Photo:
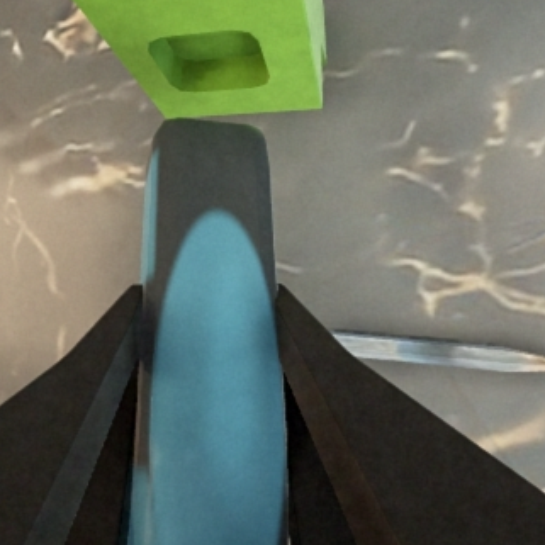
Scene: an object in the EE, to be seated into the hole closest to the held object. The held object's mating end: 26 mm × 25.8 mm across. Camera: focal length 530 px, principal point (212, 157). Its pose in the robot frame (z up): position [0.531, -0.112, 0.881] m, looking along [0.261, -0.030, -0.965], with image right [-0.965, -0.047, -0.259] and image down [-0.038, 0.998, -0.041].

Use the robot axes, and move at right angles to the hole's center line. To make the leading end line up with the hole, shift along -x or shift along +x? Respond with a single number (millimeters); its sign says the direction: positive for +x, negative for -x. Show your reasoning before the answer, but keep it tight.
Move right ≈ 0.2 mm, along [-0.96, 0.02, -0.28]
Move farther from the camera ≈ -2.4 mm, along [0.27, 0.33, -0.90]
x: 0.2 × -0.96 + -2.4 × 0.27 = -0.8 mm
So: -0.8
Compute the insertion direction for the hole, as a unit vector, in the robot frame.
[0.07, -0.94, -0.32]
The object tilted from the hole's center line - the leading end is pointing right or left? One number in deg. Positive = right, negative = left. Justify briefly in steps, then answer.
Leading end at (204, 138)
50 mm back along its center line: (205, 361)
If it were straight, that would be at (189, 362)
The difference has a component of 15.8 px right
At about 4.98 px/mm, that's 15.8 / 4.98 = 3.2 mm
Its rear end leans asin(3.2 / 50) = 4° that way, so its leading end points left
So: -4
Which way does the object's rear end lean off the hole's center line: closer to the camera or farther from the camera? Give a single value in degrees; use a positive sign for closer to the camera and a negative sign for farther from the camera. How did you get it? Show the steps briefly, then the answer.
If it were straight, the object would be seen about 67° from end-on
It's seen about 61° from end-on
Its rear end leans 67 - 61 = 6° closer to the camera, so its leading end points farther from the camera
So: 6
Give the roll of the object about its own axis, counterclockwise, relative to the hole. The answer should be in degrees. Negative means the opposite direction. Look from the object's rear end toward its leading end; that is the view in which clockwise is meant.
-27
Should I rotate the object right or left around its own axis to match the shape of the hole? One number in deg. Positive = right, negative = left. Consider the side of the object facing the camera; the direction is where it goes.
-27
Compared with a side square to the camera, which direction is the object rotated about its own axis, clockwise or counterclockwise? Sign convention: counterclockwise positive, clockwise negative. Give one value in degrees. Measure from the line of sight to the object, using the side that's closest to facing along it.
-12
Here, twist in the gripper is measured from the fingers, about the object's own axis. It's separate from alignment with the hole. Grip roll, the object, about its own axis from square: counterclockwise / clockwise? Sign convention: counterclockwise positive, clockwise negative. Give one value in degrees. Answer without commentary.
-11
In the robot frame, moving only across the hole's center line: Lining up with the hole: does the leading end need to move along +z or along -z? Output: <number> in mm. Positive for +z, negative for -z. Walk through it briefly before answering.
Move right ≈ 0.2 mm, along [-0.96, 0.02, -0.28]
Move farther from the camera ≈ -2.4 mm, along [0.27, 0.33, -0.90]
z: 0.2 × -0.28 + -2.4 × -0.9 = 2.1 mm
So: 2.1
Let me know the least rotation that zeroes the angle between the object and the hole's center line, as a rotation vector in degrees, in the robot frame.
[-4, 1, -5]
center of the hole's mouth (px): (210, 64)
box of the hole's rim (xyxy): [139, 27, 273, 93]
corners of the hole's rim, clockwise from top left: (139, 39), (254, 27), (273, 86), (176, 93)
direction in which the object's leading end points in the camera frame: [-0.01, -0.89, 0.45]
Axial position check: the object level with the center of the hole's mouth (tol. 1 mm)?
no
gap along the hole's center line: 18.9 mm
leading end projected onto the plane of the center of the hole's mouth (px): (209, 69)
